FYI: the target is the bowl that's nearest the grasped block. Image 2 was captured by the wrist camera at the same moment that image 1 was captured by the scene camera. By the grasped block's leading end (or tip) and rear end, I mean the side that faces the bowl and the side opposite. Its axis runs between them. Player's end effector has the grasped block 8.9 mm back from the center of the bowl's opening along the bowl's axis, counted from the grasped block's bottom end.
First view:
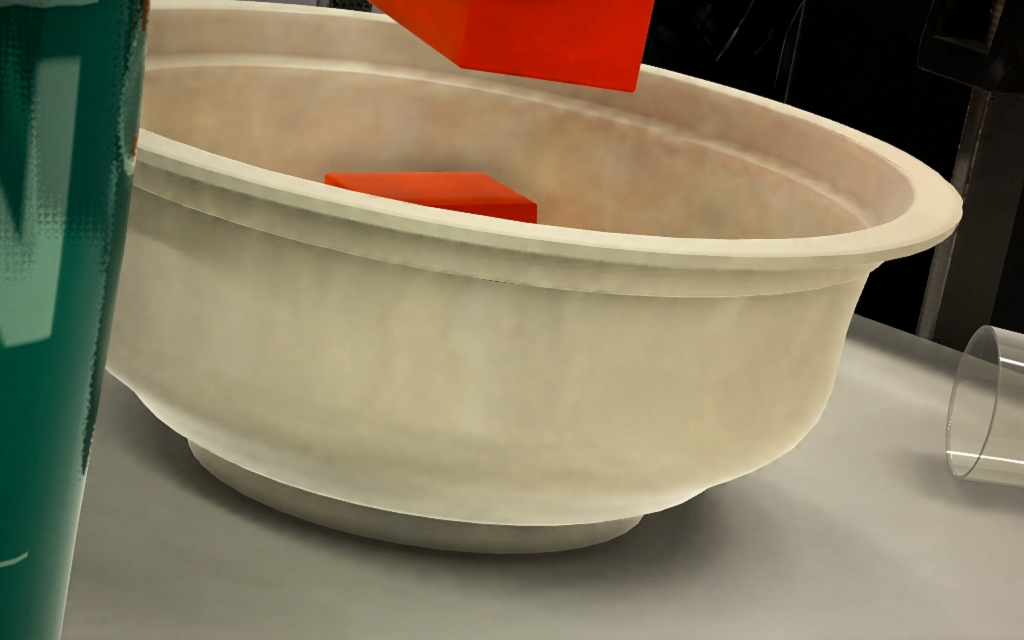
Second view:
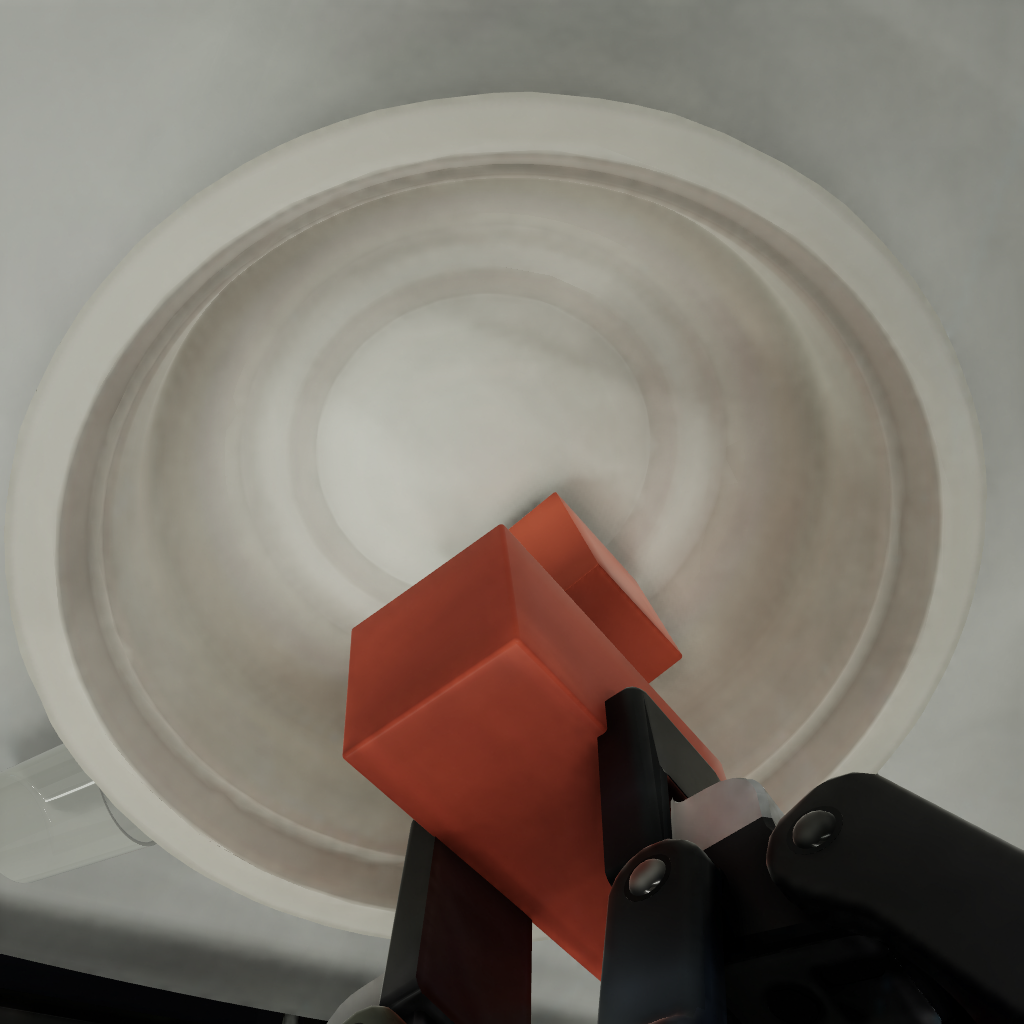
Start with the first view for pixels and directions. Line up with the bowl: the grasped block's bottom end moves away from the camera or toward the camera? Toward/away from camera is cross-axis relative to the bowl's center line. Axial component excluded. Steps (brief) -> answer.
The first view: leading end at (488, 42), bowl at (476, 111)
The second view: leading end at (544, 697), bowl at (513, 600)
Let g be the gap along the axis, d the offset away from the first view's camera, and s the offset to the right in the first view
s ≈ 0.1 mm
In the first view it looks 11.3 mm out along the axis: 0.98 g + 0.19 d = 11.3
In the second view it looks 16.0 mm out along the axis: 0.54 g + 0.83 d + 0.13 s = 16.0
Solving: g = 8.9 mm, d = 13.5 mm
Final answer: Toward

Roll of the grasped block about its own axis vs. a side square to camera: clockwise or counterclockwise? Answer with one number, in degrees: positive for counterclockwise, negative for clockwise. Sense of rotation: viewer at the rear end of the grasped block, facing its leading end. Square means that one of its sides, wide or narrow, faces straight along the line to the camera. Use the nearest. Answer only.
20

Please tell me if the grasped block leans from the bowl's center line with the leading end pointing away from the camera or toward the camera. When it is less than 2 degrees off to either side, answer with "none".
none

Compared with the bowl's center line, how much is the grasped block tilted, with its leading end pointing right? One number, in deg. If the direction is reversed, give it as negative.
-2
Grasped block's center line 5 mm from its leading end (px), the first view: (494, 12)
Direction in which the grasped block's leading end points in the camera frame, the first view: [-0.20, 0.95, 0.24]
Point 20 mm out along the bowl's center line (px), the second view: (527, 673)
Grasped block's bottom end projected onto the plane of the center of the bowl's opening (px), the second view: (537, 665)
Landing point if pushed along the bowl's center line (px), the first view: (479, 95)

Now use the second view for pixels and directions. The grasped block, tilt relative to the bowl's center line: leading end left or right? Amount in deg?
Right, 2 degrees

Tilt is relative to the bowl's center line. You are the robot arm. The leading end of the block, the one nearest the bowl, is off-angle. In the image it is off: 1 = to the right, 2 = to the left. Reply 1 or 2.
1

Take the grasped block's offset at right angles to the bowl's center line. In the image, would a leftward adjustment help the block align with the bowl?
Yes

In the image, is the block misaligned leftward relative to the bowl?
No
